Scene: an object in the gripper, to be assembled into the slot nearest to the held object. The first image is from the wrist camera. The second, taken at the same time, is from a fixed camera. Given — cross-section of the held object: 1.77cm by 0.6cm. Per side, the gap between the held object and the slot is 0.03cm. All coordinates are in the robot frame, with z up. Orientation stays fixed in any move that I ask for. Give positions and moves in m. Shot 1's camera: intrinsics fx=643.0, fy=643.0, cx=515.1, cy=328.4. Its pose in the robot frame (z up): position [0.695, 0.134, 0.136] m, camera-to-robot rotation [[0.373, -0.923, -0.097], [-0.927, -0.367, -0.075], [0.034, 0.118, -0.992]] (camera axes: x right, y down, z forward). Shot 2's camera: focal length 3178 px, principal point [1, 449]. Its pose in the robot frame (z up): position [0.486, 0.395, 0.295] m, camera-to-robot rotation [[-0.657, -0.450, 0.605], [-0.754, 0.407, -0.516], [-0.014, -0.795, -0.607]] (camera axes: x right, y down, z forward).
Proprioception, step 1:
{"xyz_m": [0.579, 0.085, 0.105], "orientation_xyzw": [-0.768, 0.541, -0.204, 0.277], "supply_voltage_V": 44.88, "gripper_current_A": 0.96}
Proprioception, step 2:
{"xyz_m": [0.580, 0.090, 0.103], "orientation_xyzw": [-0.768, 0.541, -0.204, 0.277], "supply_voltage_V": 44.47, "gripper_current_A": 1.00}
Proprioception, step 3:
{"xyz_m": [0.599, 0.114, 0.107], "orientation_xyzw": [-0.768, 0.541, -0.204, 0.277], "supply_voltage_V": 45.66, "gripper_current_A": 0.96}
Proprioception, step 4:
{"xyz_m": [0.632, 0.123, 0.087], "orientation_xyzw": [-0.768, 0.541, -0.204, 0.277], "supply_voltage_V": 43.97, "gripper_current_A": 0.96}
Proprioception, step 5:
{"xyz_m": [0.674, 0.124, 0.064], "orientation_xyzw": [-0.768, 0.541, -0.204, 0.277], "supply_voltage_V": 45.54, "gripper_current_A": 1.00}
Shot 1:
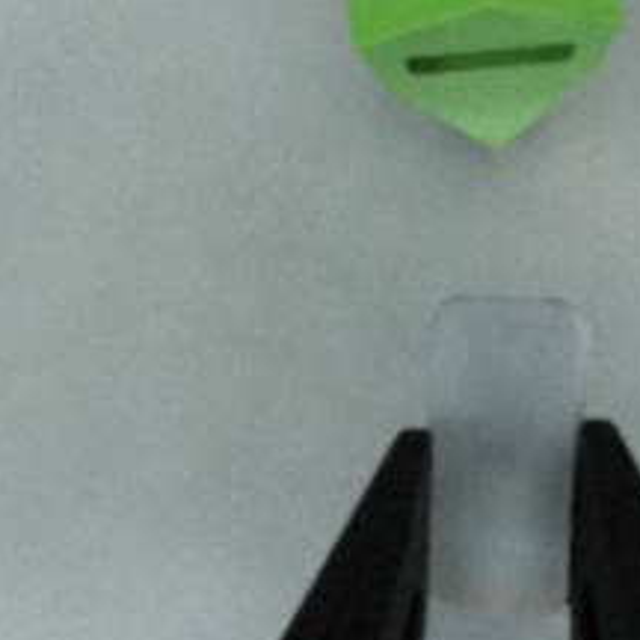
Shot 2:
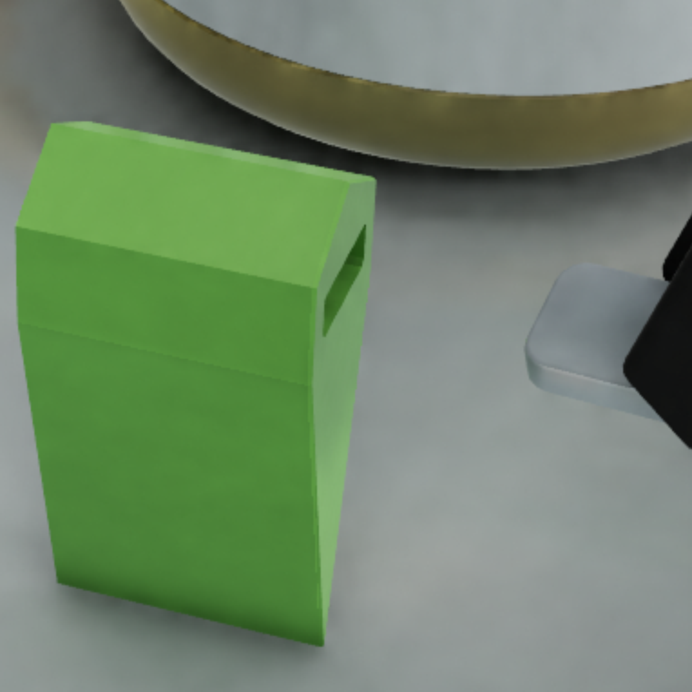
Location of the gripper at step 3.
[0.599, 0.114, 0.107]
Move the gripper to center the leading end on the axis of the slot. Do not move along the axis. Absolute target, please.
[0.674, 0.124, 0.064]
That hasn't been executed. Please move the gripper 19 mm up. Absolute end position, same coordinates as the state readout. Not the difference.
[0.674, 0.124, 0.083]
